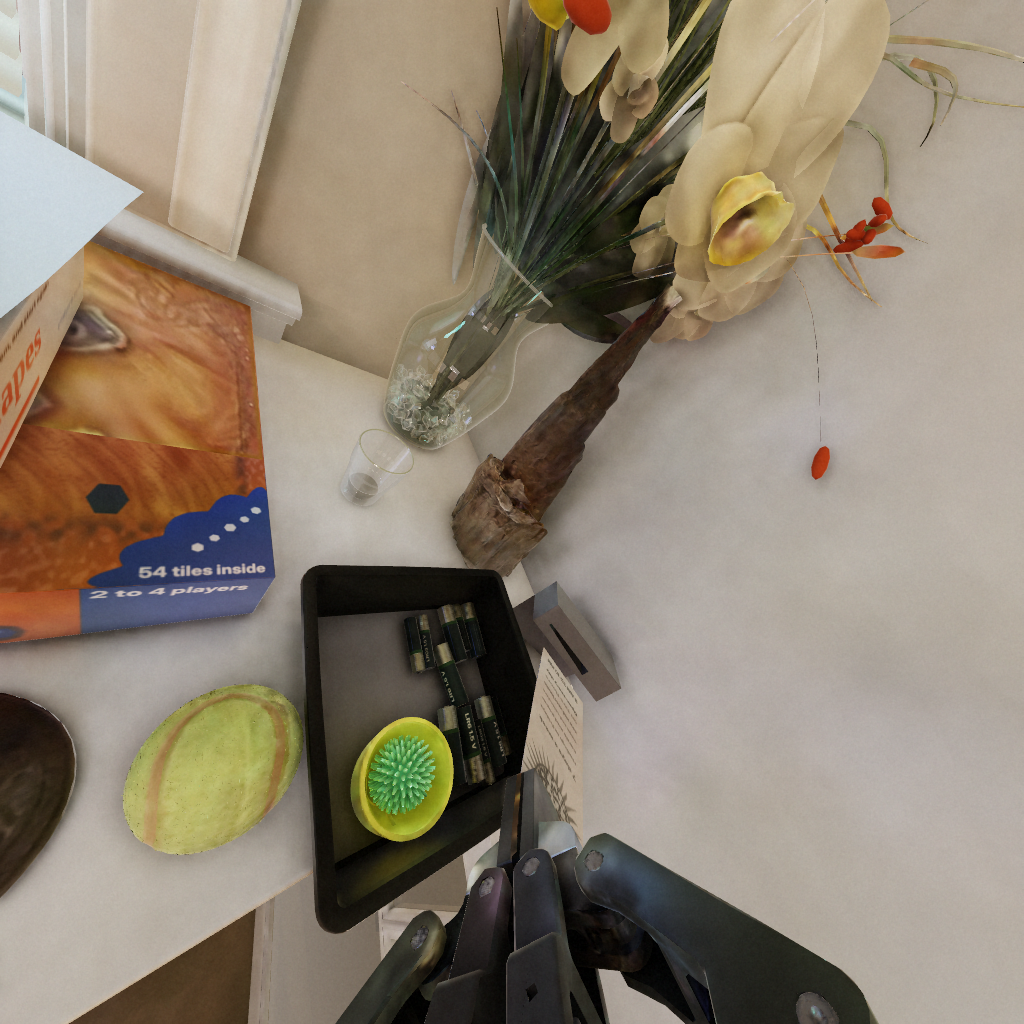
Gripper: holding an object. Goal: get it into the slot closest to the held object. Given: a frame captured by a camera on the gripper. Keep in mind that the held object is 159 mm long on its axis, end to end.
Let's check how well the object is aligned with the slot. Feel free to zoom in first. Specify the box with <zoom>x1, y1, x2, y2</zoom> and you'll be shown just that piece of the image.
<zoom>360, 580, 750, 970</zoom>
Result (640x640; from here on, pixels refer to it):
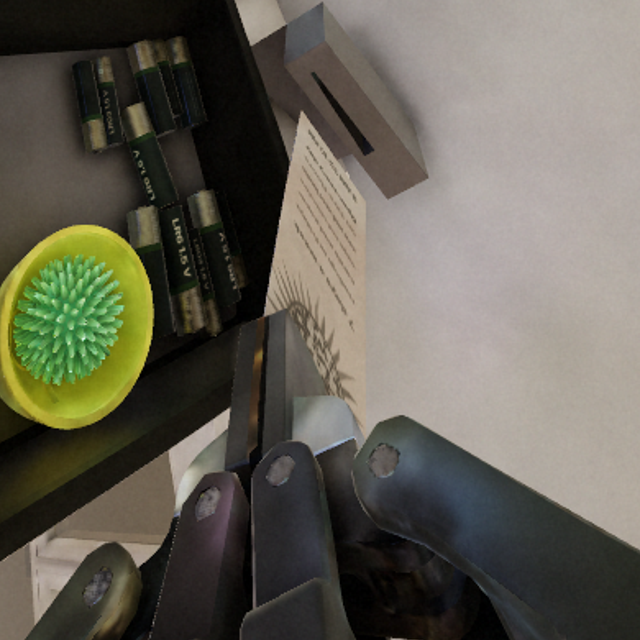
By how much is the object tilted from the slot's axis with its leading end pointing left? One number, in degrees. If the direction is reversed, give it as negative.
-3
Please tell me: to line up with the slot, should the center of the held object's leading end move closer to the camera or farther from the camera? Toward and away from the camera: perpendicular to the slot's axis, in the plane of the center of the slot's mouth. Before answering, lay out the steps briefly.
Leading end at [333, 155], slot at [343, 112]
Gap along the axis ≈ 32.0 mm
Pushed straight in, it lands at [330, 115]
Its miss has a component of 2.5 px farther from the camera
Scale that way ≈ 1.66 px/mm
Offset = 2.5 / 1.66 = 1.5 mm
Answer: closer
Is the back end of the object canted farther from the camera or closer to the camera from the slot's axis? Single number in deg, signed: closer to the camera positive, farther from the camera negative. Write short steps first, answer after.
If it were straight, the object would be seen about 38° from end-on
It's seen about 24° from end-on
Its back end leans 38 - 24 = 14° closer to the camera, so its leading end points farther from the camera
Answer: 14
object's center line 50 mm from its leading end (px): [329, 210]
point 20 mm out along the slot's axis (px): [345, 136]
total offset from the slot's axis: 6.8 mm
